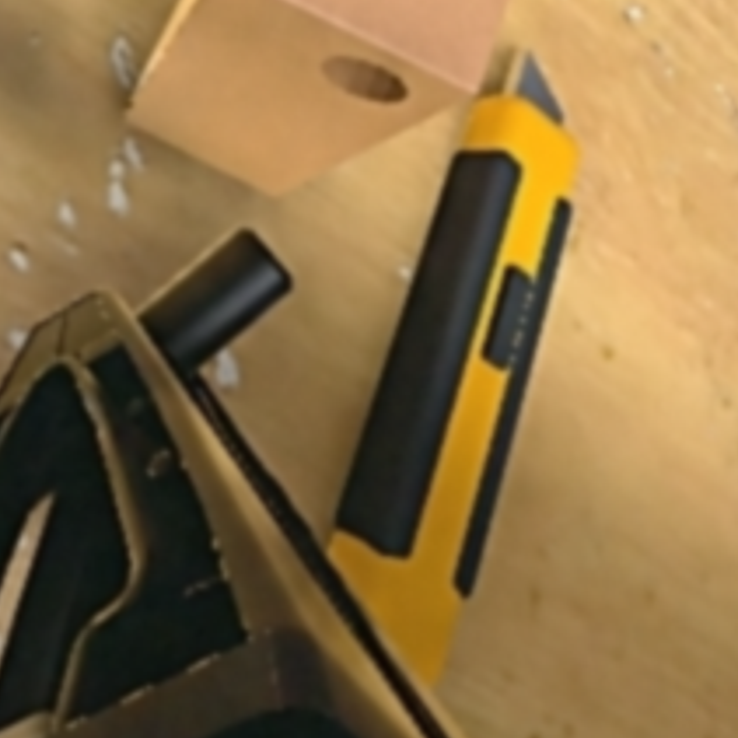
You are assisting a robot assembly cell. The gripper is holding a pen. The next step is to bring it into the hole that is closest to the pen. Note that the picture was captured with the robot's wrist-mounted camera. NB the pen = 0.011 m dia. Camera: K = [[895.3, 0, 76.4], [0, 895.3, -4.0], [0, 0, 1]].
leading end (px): [271, 252]
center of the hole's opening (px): [363, 80]
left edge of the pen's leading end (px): [244, 220]
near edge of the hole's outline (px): [371, 62]
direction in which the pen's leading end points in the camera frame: [0.77, -0.64, 0.03]
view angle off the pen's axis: 89°
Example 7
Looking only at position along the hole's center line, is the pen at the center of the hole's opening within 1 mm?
no
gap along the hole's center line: 28.5 mm
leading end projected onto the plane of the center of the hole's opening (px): [340, 77]
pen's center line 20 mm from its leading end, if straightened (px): [215, 394]
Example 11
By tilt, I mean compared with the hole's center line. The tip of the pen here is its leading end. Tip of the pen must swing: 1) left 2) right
1
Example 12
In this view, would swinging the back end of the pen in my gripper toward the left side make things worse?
Yes
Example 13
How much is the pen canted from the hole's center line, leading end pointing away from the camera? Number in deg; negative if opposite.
-12
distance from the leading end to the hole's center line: 3.9 mm
